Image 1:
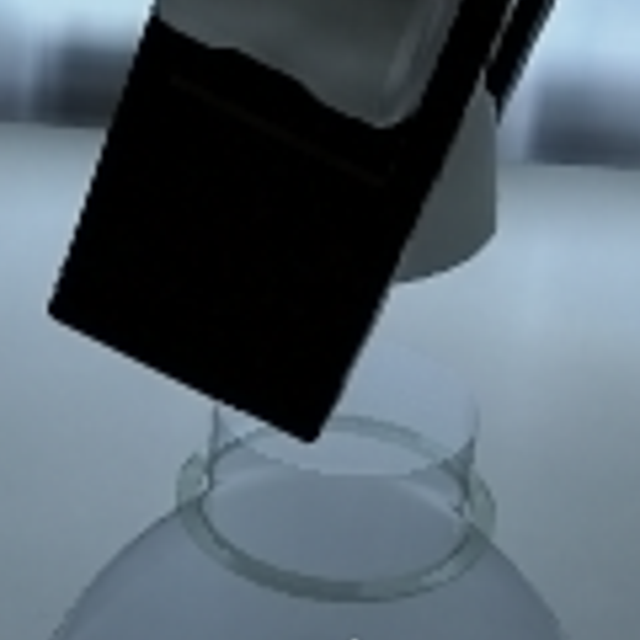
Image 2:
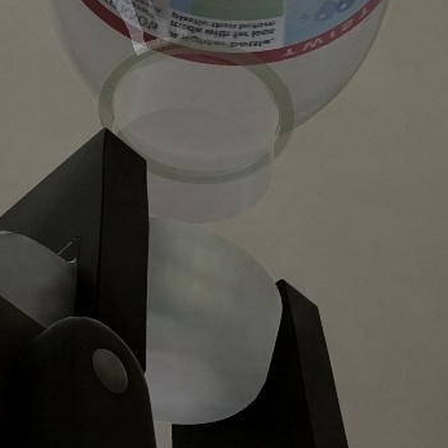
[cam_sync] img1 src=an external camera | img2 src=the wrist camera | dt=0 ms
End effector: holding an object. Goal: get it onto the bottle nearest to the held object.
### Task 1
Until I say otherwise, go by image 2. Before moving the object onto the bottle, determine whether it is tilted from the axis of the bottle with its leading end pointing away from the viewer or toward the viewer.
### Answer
toward

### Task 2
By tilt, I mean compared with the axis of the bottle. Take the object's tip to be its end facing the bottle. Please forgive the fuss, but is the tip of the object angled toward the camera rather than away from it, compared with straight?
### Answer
Yes

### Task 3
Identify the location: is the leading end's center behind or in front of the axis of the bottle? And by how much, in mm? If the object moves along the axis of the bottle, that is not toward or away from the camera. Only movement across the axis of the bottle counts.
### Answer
4.2 mm behind

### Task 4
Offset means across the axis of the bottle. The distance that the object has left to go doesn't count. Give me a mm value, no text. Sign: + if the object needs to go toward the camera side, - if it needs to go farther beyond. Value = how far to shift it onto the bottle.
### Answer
4.2

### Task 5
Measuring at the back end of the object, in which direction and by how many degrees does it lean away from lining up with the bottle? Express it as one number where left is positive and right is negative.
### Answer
+7°
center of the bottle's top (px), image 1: (346, 401)
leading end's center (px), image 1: (316, 225)
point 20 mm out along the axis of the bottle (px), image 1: (370, 187)
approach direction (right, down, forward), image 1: [-0.12, 0.95, 0.30]
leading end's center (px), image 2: (171, 288)
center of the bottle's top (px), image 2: (189, 168)
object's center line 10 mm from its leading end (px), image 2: (151, 355)
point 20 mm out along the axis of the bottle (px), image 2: (174, 287)
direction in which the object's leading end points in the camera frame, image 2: [0.19, -0.68, 0.71]
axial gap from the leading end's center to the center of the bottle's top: 17.0 mm
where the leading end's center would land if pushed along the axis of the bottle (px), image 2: (184, 189)
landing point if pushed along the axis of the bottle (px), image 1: (299, 406)

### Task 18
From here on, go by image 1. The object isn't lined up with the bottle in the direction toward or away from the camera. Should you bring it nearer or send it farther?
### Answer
Farther
